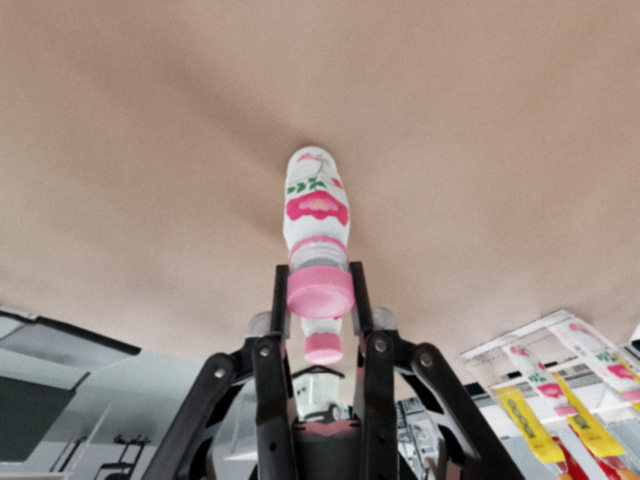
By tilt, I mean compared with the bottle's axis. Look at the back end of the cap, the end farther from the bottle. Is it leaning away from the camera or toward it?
Away
